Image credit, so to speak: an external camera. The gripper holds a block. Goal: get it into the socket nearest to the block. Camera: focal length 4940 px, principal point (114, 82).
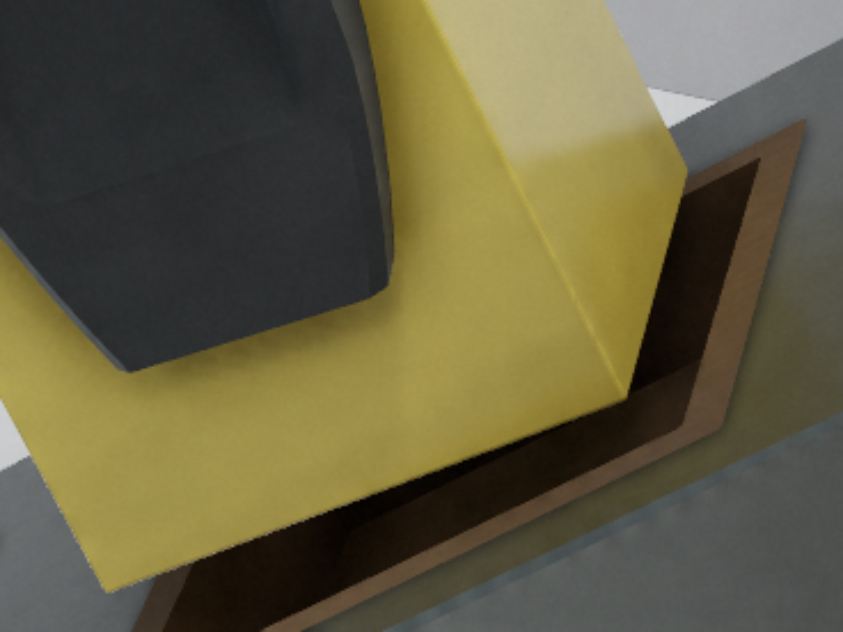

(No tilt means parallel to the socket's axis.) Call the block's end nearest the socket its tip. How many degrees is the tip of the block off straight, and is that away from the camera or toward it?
2.0°, away from the camera
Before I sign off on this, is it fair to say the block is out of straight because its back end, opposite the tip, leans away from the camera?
No
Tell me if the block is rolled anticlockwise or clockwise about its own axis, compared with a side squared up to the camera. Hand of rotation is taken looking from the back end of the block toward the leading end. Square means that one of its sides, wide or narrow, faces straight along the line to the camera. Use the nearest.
clockwise
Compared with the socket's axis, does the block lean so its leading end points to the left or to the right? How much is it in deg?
6.1 degrees left
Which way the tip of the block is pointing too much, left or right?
It points too much to the left.
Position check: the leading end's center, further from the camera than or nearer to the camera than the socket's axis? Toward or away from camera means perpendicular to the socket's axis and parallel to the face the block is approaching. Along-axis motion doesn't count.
further
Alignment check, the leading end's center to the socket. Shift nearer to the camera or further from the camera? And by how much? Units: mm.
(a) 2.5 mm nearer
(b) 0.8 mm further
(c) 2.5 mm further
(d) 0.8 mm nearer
a
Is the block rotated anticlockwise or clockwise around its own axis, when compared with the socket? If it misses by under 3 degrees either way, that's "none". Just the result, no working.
none
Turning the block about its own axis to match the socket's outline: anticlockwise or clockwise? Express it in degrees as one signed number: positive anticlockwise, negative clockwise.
-2.0
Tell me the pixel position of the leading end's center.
(406, 377)
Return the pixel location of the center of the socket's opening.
(457, 416)
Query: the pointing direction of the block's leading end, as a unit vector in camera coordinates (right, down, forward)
[0.45, 0.86, 0.24]
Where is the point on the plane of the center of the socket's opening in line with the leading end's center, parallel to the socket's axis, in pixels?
(434, 418)
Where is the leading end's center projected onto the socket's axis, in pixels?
(429, 374)
